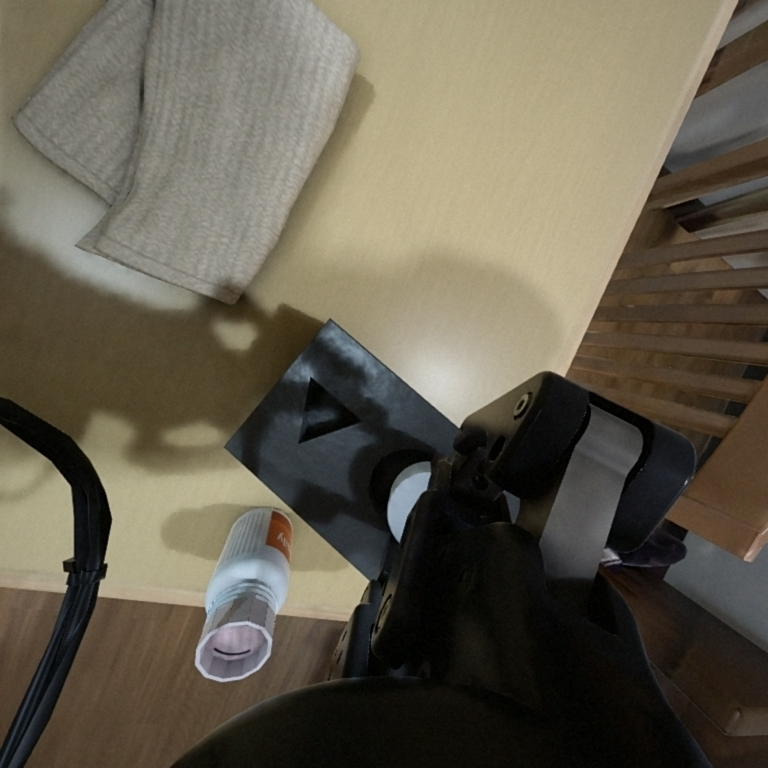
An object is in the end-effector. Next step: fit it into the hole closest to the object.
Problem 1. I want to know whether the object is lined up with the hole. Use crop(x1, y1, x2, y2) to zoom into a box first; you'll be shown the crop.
crop(300, 410, 500, 610)
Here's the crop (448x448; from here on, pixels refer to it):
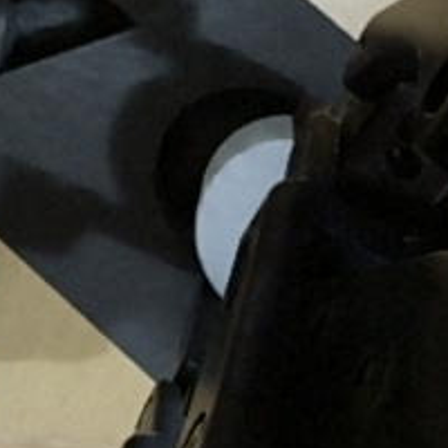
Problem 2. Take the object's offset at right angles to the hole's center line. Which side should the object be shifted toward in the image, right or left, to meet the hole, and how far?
Left, 10.8 mm
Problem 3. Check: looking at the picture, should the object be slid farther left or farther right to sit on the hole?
Farther left
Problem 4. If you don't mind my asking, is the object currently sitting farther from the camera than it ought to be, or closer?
farther
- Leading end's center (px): (290, 203)
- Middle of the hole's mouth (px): (244, 178)
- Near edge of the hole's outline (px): (235, 87)
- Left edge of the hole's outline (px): (153, 185)
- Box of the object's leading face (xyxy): [201, 114, 382, 292]
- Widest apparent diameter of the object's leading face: 184 px
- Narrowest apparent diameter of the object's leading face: 173 px
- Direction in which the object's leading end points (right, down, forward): [0.12, -0.02, 0.99]
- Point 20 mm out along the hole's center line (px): (245, 212)
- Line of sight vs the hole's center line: 21°
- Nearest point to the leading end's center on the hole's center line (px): (245, 189)
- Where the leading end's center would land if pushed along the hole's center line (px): (288, 192)
